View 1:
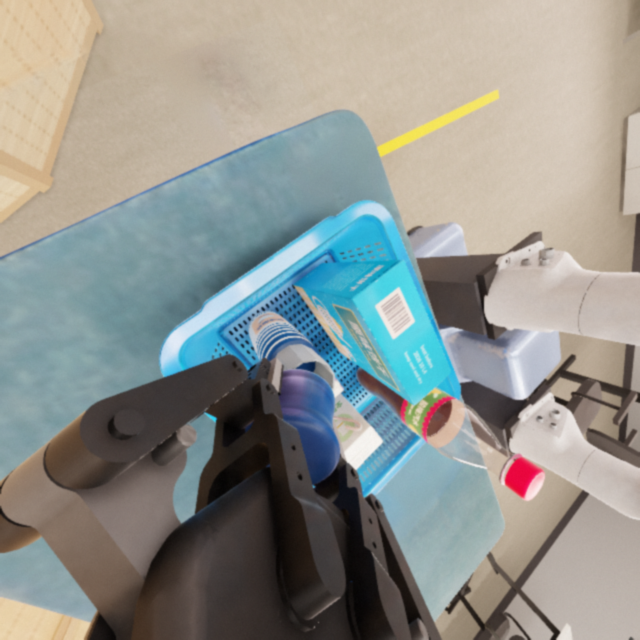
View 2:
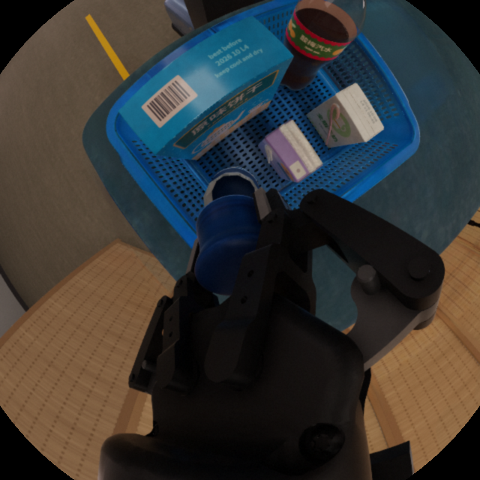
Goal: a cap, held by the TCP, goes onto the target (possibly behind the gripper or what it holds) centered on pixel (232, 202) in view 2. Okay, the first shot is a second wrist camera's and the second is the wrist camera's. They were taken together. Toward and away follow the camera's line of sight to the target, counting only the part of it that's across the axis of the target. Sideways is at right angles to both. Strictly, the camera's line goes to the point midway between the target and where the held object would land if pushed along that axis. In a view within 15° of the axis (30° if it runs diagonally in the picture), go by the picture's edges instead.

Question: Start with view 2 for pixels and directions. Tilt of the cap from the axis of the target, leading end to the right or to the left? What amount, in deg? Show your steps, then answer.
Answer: Leading end at (232, 225)
20 mm back along its center line: (237, 248)
If it were straight, that would be at (231, 236)
The difference has a component of 6.1 px to the right
At about 1.79 px/mm, that's 6.1 / 1.79 = 3.4 mm
Its tail end leans asin(3.4 / 20) = 10° that way, so its leading end points to the left
Answer: left, 10°

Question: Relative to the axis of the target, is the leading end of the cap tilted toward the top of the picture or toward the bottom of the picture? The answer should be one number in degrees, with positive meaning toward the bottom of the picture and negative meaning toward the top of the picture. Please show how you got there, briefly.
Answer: Leading end at (232, 225)
20 mm back along its center line: (237, 248)
If it were straight, that would be at (231, 236)
The difference has a component of 13.6 px toward the bottom of the picture
At about 1.67 px/mm, that's 13.6 / 1.67 = 8.1 mm
Its tail end leans asin(8.1 / 20) = 24° that way, so its leading end points toward the top of the picture
Answer: -24

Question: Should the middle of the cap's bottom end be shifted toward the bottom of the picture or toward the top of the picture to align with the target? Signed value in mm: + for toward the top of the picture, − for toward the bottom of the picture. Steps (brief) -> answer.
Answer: Leading end at (232, 225), target at (232, 202)
Gap along the axis ≈ 13.9 mm
Pushed straight on, it lands at (233, 220)
Its miss has a component of 18.2 px toward the bottom of the picture
Scale that way ≈ 1.39 px/mm
Offset = 18.2 / 1.39 = 13.1 mm
Answer: 13.1

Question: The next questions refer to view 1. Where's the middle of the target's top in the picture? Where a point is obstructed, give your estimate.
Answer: (309, 386)

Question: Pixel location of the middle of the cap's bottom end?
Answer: (297, 400)

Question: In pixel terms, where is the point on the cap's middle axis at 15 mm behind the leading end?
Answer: (294, 419)

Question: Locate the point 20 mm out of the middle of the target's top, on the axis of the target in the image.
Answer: (320, 401)

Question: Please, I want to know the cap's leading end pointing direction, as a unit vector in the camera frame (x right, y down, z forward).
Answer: [0.03, -0.37, 0.93]

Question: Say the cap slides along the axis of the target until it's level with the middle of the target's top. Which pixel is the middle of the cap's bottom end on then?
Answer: (291, 389)
